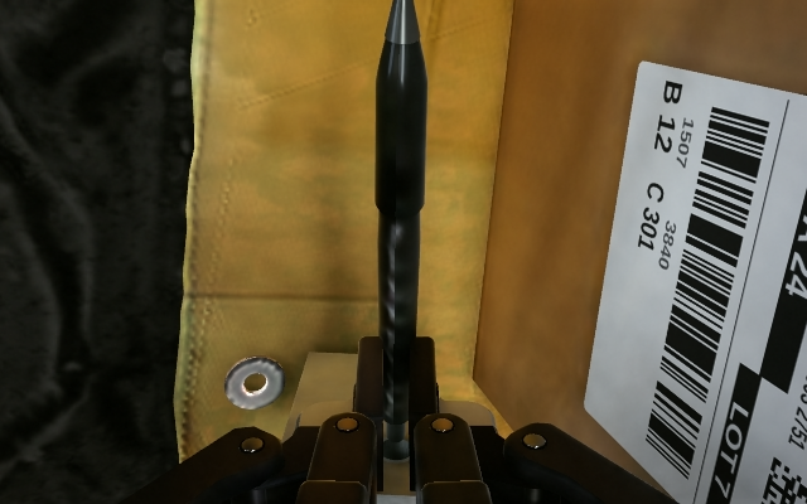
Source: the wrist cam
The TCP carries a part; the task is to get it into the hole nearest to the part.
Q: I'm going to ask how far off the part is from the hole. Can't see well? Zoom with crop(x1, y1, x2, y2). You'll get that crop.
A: crop(310, 310, 490, 490)
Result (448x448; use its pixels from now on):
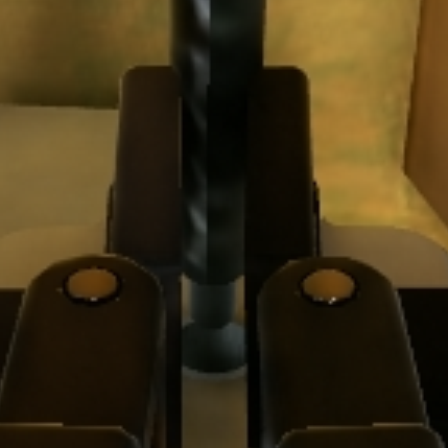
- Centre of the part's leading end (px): (212, 308)
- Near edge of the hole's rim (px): (212, 373)
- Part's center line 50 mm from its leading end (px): (217, 53)
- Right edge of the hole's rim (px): (256, 347)
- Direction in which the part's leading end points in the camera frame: [-0.02, 0.72, 0.70]
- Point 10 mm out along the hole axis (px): (215, 277)
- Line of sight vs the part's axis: 32°
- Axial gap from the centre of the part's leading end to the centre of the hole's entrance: 2.5 mm
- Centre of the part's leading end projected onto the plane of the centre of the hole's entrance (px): (211, 324)
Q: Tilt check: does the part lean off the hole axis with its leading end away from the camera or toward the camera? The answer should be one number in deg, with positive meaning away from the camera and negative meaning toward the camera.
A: 22
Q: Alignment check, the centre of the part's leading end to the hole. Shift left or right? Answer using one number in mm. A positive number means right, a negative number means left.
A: 0.2
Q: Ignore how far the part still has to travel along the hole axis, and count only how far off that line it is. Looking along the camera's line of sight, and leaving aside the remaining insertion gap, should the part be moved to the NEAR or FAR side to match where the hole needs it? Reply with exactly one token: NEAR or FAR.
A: NEAR
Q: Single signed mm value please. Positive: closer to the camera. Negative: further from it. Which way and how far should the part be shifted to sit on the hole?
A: 4.2
